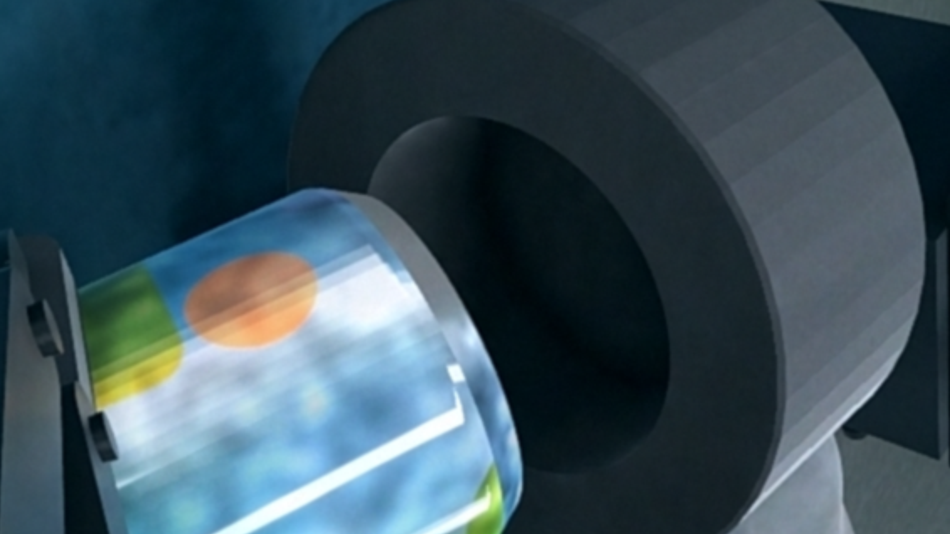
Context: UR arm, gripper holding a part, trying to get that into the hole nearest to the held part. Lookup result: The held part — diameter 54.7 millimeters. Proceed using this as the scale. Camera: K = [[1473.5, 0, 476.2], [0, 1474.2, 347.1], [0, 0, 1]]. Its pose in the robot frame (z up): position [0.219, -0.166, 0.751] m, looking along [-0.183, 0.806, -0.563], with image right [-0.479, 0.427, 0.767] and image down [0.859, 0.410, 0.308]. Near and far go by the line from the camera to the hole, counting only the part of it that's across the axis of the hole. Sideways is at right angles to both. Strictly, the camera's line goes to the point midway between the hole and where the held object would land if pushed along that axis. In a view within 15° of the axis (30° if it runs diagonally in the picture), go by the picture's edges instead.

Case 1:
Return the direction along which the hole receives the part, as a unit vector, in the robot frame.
[-0.79, 0.61, 0.00]
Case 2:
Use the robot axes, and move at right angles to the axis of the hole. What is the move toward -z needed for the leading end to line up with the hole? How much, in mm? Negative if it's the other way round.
6.1
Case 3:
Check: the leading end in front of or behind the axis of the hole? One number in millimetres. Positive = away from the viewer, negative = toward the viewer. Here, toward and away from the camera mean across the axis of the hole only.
-7.9
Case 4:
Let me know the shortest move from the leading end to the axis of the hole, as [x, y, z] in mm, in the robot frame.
[3.1, 4.1, -6.1]
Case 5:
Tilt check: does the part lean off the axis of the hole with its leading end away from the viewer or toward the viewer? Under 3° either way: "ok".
Toward
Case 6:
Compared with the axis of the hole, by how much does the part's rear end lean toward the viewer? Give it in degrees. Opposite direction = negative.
-22
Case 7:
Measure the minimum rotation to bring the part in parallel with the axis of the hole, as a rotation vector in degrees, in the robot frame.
[-13, -17, -9]
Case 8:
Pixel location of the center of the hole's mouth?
(505, 302)
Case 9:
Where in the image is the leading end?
(430, 354)
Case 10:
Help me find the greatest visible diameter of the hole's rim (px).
393
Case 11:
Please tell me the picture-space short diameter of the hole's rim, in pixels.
259
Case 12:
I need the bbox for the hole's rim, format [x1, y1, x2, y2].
[362, 117, 669, 474]
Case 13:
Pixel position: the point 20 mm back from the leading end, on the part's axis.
(300, 418)
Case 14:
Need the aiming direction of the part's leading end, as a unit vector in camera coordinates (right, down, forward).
[0.85, -0.43, 0.30]
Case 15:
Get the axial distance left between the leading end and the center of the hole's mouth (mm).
23.5
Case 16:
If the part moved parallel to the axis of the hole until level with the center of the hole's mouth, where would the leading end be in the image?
(536, 284)
